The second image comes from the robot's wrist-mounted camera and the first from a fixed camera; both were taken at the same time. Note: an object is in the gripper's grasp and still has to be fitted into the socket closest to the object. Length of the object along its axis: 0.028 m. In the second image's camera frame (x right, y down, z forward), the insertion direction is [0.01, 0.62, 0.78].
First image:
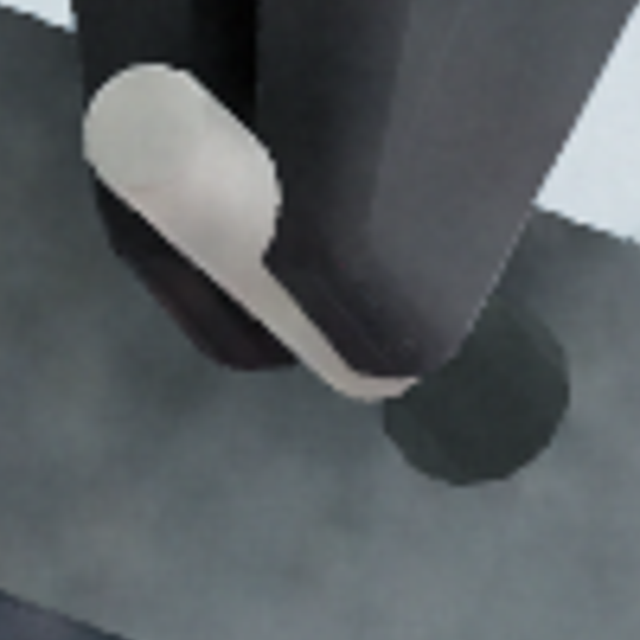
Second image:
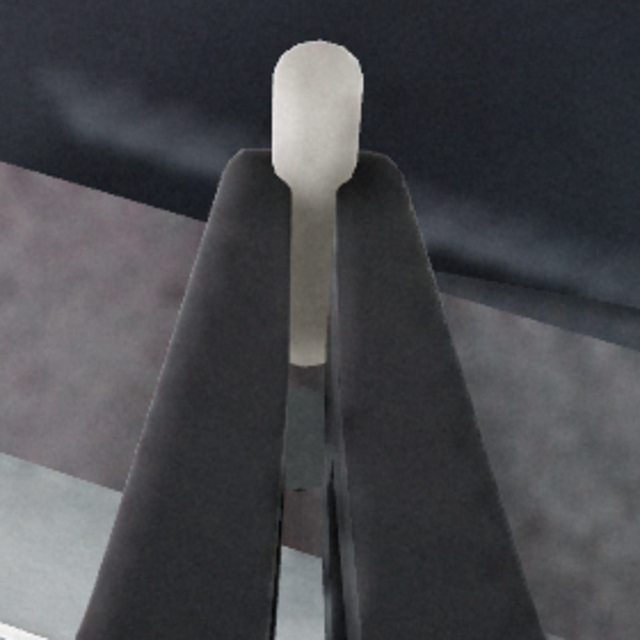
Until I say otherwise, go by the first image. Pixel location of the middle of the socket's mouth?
x=474, y=390

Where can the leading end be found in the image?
x=379, y=342

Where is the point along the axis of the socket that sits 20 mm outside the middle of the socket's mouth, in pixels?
x=323, y=228

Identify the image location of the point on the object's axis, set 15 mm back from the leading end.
x=255, y=228

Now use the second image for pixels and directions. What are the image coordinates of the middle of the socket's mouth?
x=300, y=438

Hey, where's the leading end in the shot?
x=305, y=336

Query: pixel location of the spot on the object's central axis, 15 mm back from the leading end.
x=312, y=206

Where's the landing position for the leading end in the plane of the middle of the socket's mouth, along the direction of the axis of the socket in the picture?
x=304, y=415

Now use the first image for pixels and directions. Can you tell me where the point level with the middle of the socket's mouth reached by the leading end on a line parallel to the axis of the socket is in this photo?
x=463, y=432

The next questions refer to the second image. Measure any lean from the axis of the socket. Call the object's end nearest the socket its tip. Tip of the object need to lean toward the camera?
No

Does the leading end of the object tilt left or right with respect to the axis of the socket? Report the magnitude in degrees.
1° left

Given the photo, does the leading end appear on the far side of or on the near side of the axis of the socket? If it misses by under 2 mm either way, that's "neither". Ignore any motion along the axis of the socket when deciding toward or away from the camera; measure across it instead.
neither

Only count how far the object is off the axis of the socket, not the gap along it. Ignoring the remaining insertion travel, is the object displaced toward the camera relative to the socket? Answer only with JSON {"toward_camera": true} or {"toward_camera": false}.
{"toward_camera": false}
